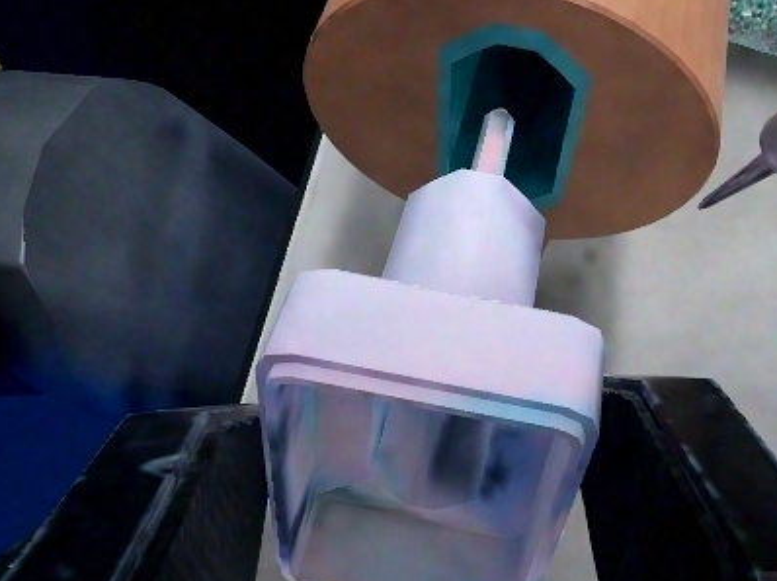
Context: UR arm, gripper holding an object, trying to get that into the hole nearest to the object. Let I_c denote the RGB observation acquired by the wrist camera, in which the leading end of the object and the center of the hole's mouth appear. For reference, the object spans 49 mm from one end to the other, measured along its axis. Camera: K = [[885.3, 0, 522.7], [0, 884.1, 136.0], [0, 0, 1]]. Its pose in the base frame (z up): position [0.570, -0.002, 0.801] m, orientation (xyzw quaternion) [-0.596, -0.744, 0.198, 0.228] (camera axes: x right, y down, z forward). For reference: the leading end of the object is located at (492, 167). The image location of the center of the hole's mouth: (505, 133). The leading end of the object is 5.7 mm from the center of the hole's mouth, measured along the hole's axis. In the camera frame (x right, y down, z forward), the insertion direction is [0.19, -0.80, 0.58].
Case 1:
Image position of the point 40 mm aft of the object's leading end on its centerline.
(429, 437)
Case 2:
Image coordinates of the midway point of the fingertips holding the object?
(421, 405)
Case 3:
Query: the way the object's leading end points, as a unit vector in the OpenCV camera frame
[0.13, -0.65, 0.75]
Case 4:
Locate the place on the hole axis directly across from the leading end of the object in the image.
(497, 167)
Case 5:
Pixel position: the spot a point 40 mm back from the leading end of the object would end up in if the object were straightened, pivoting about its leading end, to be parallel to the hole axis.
(416, 470)
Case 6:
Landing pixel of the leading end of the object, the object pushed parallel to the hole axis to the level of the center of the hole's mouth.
(500, 134)
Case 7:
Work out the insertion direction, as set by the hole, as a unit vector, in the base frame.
[-1.00, 0.00, 0.00]
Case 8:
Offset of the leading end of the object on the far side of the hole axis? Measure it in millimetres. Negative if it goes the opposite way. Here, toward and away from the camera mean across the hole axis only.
0.4
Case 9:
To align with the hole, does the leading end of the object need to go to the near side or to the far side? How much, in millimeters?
Near side, 0.4 mm
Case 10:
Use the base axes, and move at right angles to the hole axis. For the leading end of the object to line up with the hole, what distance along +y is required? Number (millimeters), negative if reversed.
0.7
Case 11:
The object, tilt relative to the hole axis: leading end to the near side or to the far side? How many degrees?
Far side, 13°
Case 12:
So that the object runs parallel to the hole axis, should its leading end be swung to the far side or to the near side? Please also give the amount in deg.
Near side, 13°
